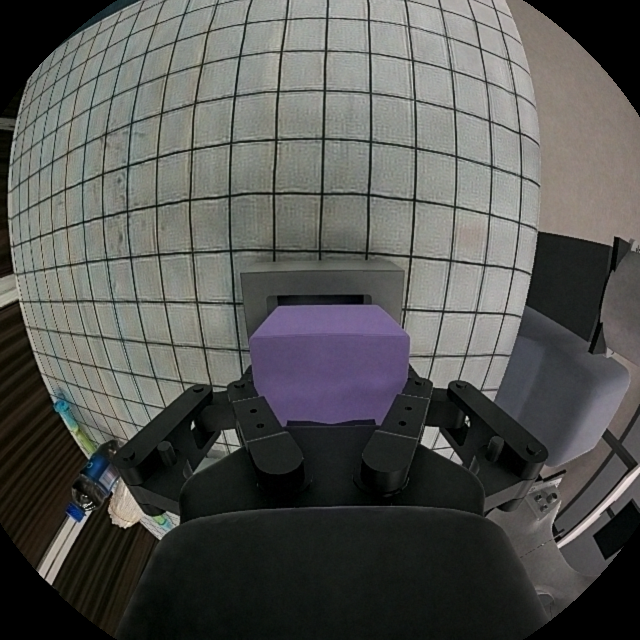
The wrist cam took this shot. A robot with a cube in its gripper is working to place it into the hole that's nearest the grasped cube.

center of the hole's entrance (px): [319, 342]
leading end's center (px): [329, 352]
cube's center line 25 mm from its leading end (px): [329, 367]
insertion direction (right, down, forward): [0.02, -0.36, 0.93]
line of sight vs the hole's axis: 26°
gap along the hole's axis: 5.1 mm
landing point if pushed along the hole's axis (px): [329, 349]
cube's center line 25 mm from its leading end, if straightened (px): [329, 372]

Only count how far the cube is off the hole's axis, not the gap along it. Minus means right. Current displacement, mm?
-6.8 mm

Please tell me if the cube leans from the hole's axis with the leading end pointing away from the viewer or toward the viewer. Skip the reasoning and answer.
away

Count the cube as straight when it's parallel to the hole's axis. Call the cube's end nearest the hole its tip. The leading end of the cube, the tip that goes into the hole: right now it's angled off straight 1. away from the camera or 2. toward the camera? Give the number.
1

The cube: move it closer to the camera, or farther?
Closer

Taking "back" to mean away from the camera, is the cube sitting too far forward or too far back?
too far back

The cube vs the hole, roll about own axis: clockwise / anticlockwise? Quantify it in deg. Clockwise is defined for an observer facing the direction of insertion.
0°
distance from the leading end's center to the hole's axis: 8.8 mm
